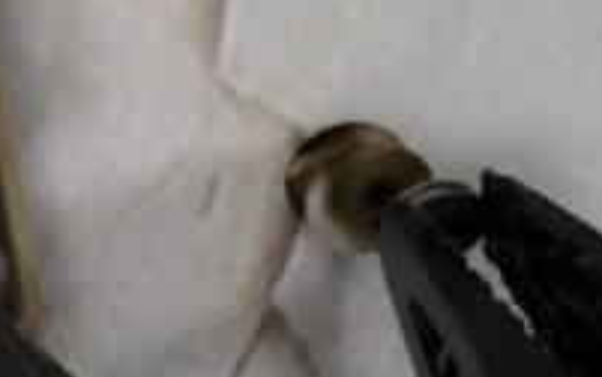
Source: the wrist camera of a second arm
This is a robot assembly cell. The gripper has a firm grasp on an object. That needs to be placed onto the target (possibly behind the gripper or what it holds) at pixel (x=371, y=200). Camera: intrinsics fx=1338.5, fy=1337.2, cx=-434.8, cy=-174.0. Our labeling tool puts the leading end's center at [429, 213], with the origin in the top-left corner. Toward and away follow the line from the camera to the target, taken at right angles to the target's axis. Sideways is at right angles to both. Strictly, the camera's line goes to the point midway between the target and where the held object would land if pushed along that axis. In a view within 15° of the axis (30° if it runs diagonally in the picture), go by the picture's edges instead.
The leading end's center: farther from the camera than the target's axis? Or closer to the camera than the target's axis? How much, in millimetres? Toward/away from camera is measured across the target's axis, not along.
Farther, 5.7 mm
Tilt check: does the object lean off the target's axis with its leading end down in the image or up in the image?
Up
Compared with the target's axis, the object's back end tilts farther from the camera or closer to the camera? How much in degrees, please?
Farther, 8.7°
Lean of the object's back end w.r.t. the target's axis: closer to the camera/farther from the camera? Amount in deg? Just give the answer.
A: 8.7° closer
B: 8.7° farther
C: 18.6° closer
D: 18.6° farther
B
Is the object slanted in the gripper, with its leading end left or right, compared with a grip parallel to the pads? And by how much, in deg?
Hard to tell from this view: somewhere between 7.0° left and 22.0° right. I'd look again from closer, or from another side.
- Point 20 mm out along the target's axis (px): [438, 265]
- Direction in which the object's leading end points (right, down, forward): [-0.05, -0.45, 0.89]
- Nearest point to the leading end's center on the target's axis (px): [385, 214]
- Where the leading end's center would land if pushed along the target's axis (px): [414, 199]
